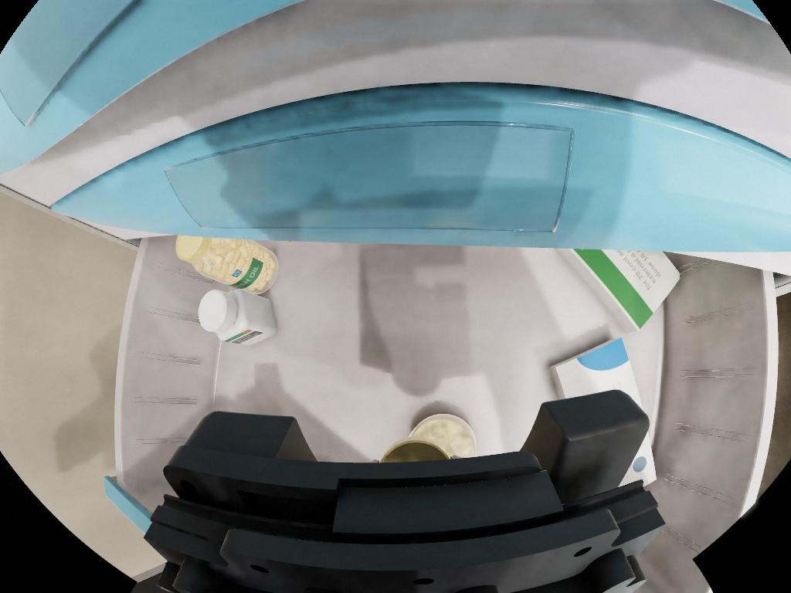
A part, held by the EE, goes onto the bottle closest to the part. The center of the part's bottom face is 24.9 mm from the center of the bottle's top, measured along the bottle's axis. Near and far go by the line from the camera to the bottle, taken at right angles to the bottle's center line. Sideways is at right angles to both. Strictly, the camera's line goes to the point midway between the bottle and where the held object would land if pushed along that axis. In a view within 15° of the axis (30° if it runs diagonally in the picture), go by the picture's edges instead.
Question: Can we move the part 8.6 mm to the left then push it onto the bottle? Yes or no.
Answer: No. That move goes the wrong way. Swing the part's rear end 10° to the left and 6° away from the viewer, pivoting on its leading end. Move the part 8.6 mm to the right. Then push it straight on.
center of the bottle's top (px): (435, 463)
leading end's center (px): (415, 470)
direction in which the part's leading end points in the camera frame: [0.03, 0.24, 0.97]
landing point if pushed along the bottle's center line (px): (422, 457)
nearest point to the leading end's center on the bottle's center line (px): (429, 477)
